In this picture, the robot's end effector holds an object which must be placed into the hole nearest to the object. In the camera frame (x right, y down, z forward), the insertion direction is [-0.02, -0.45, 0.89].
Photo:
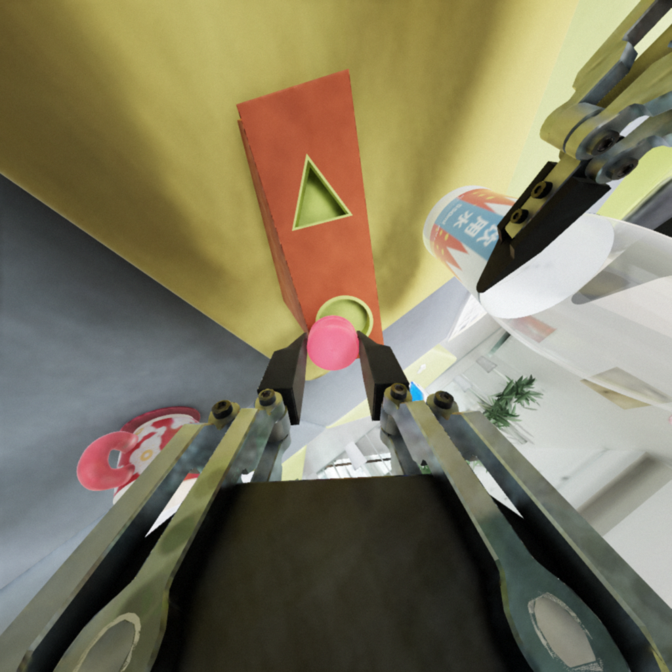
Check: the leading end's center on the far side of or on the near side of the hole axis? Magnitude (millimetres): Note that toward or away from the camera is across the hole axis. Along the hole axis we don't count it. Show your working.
Leading end at (332,337), hole at (344,323)
Gap along the axis ≈ 6.6 mm
Pushed straight in, it lands at (332,332)
Its miss has a component of 8.0 px to the far side
Scale that way ≈ 1.3 px/mm
Offset = 8.0 / 1.3 = 6.2 mm
=> 6.2 mm to the far side
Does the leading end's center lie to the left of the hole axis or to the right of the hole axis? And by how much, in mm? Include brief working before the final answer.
Leading end at (332,337), hole at (344,323)
Gap along the axis ≈ 6.6 mm
Pushed straight in, it lands at (332,332)
Its miss has a component of 12.3 px left
Scale that way ≈ 1.43 px/mm
Offset = 12.3 / 1.43 = 8.6 mm
=> 8.6 mm left
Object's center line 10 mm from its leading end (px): (333,344)
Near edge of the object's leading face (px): (330,315)
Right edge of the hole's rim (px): (369,321)
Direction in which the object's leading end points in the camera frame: [-0.04, -0.44, 0.90]
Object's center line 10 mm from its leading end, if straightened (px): (332,344)
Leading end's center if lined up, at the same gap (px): (344,327)
